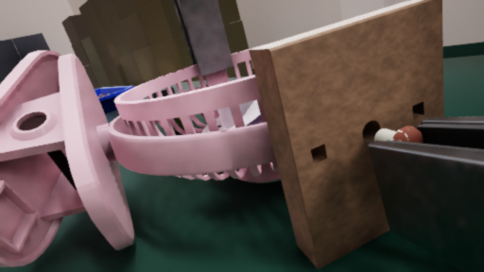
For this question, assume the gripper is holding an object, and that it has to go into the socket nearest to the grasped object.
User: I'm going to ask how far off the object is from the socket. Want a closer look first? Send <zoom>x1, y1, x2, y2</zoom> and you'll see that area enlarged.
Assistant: <zoom>320, 100, 420, 200</zoom>
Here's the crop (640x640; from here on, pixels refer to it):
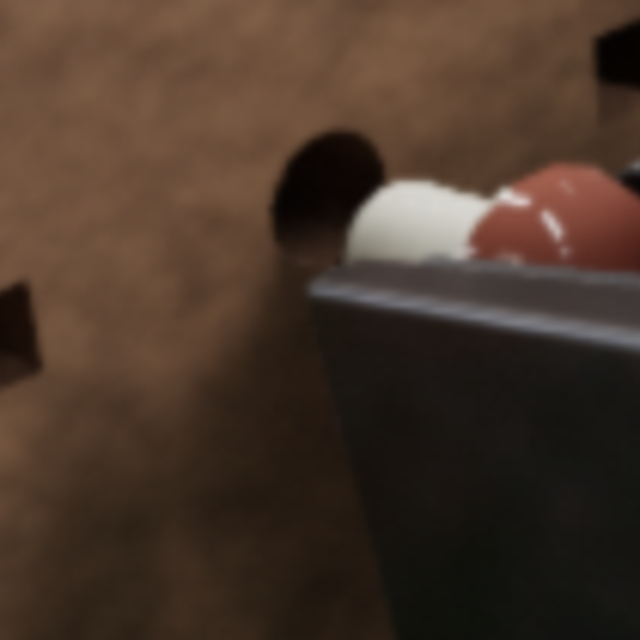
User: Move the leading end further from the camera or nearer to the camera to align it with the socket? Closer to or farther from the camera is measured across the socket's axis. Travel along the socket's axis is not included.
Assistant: nearer
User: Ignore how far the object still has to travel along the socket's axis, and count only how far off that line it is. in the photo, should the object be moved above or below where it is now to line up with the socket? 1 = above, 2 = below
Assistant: 1
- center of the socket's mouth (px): (328, 198)
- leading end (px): (396, 242)
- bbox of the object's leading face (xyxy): [346, 180, 446, 302]
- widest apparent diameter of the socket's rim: 145 px
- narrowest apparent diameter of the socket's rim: 106 px
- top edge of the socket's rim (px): (355, 131)
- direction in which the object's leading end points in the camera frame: [-0.35, -0.25, 0.90]
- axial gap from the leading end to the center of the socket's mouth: 4.3 mm
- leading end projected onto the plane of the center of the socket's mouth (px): (335, 222)
